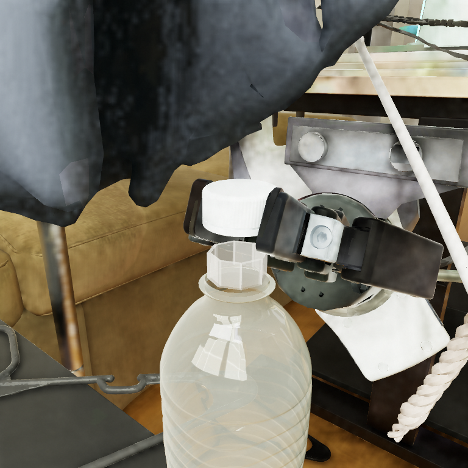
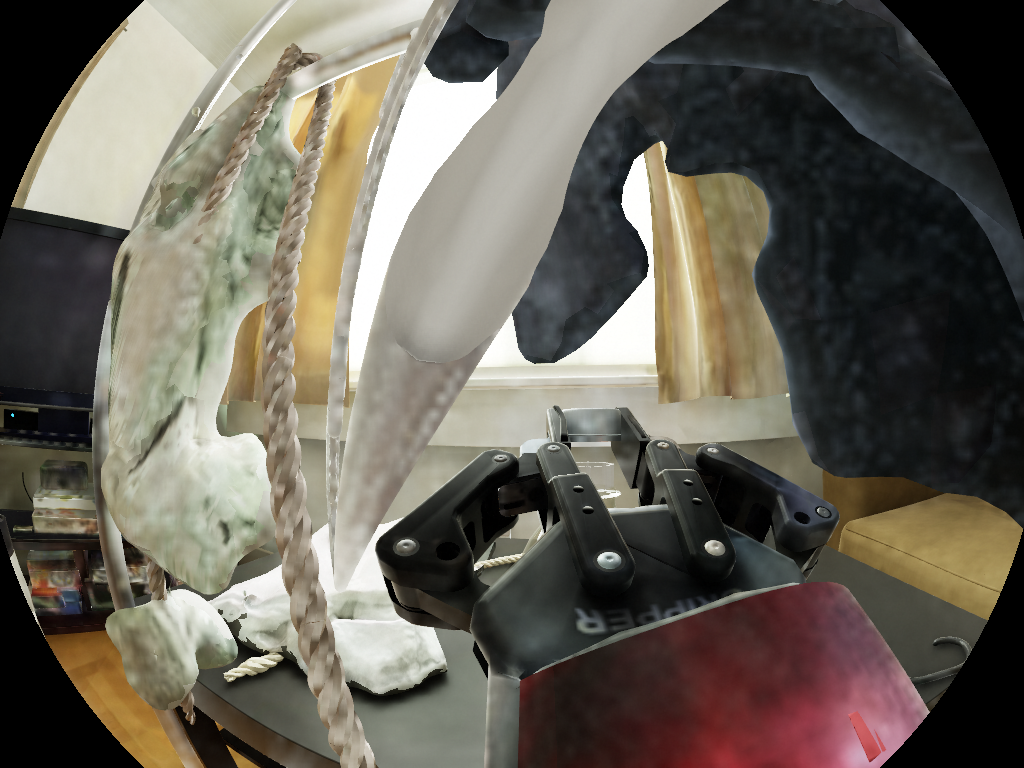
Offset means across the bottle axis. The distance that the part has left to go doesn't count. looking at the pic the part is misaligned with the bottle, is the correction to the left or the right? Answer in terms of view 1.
to the left
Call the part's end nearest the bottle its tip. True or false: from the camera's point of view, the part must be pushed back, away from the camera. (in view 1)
False
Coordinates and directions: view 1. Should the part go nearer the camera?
Yes
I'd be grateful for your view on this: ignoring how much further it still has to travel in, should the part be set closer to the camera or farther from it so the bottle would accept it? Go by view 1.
closer
